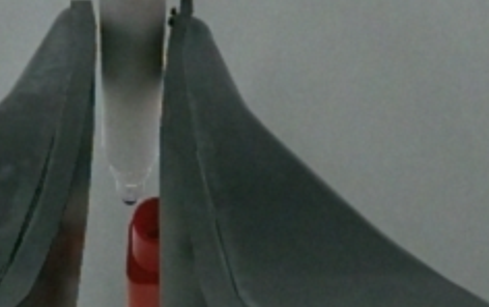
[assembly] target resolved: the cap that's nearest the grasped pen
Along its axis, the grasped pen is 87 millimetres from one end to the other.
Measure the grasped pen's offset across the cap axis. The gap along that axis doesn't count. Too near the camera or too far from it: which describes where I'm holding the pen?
Too far from it.

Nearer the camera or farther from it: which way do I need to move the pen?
Nearer the camera.

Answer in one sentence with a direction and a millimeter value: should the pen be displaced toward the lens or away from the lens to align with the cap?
It should be displaced 2.1 mm toward the lens.

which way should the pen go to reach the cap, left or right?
right

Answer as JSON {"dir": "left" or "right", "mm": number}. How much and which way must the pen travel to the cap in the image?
{"dir": "right", "mm": 4.8}
